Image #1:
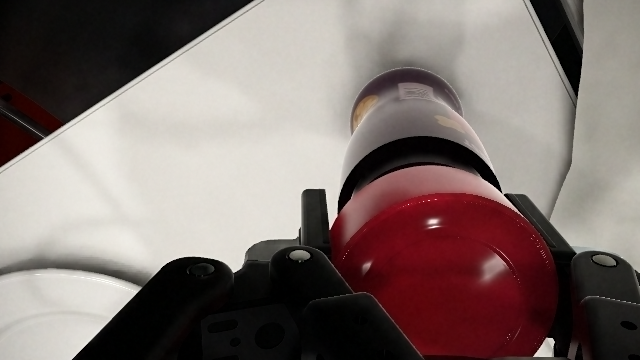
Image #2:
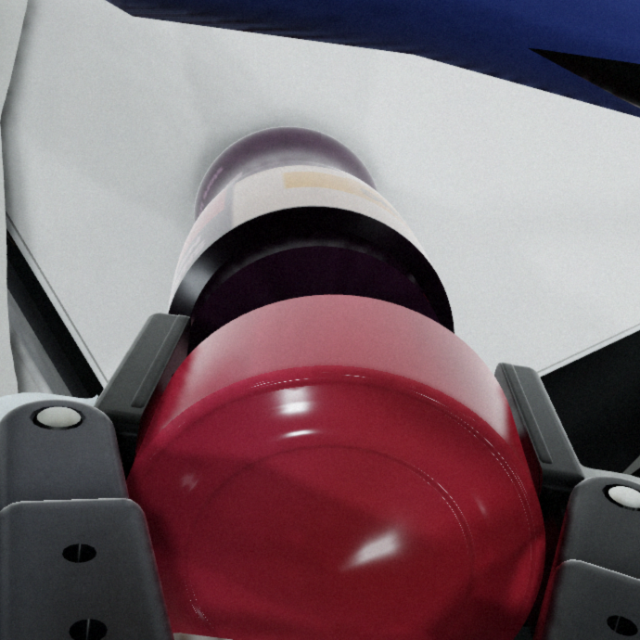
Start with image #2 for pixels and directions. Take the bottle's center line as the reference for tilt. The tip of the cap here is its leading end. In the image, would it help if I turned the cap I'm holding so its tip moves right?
No
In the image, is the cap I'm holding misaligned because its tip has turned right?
Yes
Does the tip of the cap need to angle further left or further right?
Further left
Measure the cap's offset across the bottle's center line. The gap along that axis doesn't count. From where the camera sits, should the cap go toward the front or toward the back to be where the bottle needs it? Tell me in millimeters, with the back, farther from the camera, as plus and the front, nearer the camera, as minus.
-3.4 mm
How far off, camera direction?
3.4 mm too far from the camera.
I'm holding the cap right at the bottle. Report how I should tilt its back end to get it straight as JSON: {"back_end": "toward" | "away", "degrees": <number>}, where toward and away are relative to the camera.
{"back_end": "toward", "degrees": 3}
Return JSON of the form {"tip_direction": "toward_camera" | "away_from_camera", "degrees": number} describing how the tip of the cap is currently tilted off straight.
{"tip_direction": "toward_camera", "degrees": 3}
